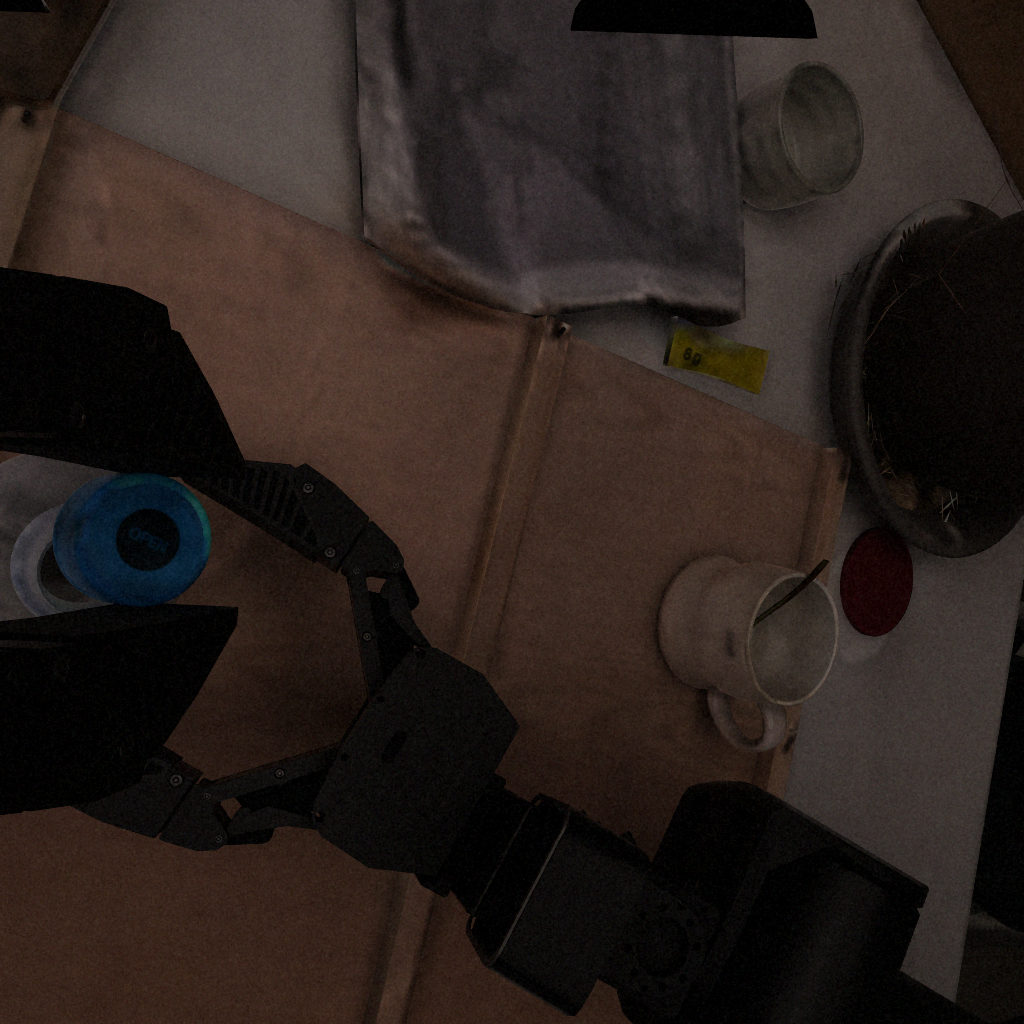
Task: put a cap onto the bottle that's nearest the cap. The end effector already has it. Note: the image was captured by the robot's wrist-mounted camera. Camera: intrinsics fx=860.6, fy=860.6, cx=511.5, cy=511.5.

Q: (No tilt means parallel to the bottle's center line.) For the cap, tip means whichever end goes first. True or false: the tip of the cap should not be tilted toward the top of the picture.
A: False

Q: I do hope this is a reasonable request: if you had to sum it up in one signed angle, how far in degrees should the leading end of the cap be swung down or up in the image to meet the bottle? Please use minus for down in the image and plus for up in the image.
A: +2°

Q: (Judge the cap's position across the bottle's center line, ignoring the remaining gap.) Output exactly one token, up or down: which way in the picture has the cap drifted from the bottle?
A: up

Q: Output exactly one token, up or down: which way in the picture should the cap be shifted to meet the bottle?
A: down

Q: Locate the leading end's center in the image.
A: (123, 538)

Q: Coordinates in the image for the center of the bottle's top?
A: (90, 571)

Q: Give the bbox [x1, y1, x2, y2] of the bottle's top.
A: [32, 521, 144, 622]

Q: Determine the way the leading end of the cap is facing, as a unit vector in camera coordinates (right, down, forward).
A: [-0.67, 0.00, 0.74]

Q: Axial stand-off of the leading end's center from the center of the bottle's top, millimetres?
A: Can't tell exactly when looking along the axis: roughly 0 to 19 mm. A side view would settle it.

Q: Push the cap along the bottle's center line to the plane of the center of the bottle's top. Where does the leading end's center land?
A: (117, 535)

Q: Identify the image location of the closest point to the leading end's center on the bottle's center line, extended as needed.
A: (94, 576)
